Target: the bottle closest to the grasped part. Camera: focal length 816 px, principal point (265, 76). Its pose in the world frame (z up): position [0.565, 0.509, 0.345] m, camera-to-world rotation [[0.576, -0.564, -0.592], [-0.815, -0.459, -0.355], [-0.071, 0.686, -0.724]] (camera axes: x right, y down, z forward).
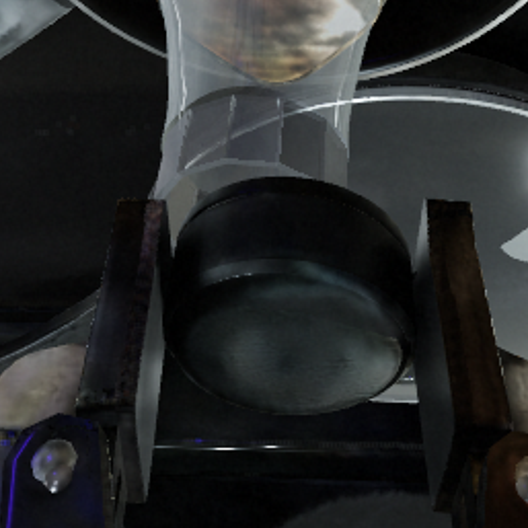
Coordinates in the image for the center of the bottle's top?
(249, 222)

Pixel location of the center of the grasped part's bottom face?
(293, 253)

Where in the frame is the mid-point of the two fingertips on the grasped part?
(292, 237)

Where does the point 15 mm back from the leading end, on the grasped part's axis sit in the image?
(290, 326)

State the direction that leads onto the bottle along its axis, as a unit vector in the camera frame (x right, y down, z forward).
[0.07, -0.69, 0.72]

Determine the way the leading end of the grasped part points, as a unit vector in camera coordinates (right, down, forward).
[0.06, -0.59, 0.81]

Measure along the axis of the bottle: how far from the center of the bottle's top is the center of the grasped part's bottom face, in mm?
6 mm

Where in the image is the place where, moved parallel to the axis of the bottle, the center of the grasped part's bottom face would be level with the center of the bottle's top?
(295, 224)

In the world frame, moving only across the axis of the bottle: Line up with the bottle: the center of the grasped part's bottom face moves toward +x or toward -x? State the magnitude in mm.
-x, 5 mm

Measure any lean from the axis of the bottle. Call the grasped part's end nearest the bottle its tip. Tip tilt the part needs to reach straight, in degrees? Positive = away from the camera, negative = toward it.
-8°

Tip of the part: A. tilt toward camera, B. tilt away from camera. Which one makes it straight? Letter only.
A

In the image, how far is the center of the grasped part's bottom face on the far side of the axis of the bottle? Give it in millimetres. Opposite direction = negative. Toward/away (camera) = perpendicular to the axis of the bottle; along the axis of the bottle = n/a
0

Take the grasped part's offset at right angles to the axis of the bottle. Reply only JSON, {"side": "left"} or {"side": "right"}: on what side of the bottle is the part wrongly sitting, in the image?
{"side": "right"}

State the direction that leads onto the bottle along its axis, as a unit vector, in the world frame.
[0.00, 0.00, -1.00]

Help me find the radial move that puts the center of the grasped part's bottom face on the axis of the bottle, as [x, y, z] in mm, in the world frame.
[-4.8, 6.6, 0.0]

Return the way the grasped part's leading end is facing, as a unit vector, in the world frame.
[-0.11, -0.07, -0.99]

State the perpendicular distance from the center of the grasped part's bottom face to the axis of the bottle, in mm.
8 mm
